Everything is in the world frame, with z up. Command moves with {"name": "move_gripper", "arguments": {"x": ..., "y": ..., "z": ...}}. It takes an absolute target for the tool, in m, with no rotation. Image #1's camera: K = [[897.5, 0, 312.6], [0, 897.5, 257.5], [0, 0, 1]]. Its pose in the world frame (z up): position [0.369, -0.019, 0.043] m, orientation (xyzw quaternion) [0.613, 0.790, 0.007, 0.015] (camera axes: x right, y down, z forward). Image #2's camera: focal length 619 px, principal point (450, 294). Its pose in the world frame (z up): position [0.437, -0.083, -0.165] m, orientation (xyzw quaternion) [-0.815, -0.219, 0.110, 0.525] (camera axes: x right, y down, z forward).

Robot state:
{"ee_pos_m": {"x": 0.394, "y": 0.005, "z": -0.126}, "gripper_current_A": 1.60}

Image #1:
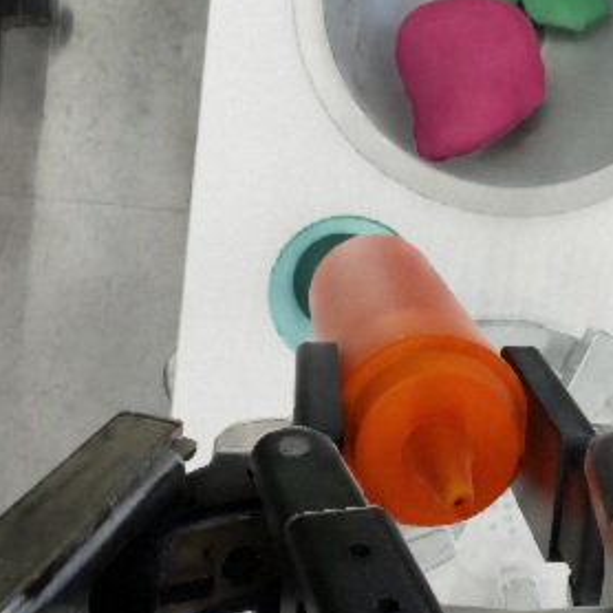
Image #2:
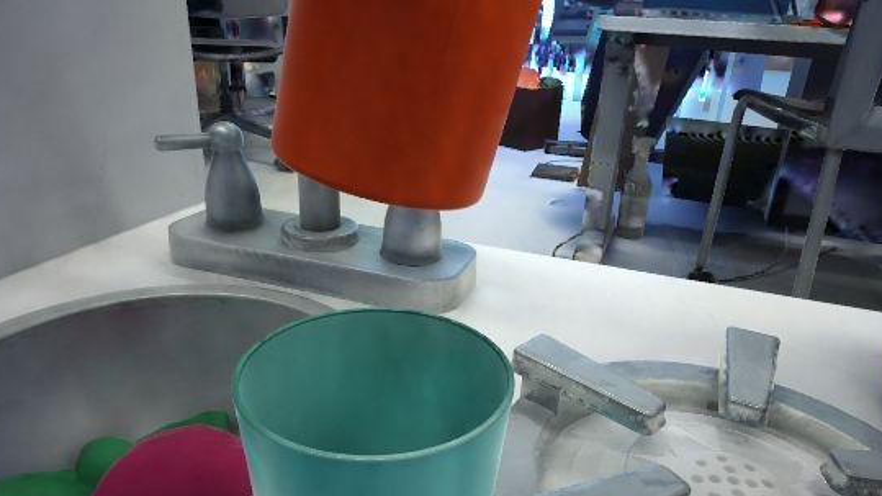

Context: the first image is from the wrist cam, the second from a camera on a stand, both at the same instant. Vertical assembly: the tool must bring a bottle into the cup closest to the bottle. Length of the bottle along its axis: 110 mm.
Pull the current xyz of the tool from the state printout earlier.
{"x": 0.394, "y": 0.005, "z": -0.126}

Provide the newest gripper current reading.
1.60 A

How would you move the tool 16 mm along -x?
{"name": "move_gripper", "arguments": {"x": 0.378, "y": 0.005, "z": -0.126}}

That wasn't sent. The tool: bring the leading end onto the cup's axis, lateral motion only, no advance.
{"name": "move_gripper", "arguments": {"x": 0.397, "y": 0.000, "z": -0.126}}
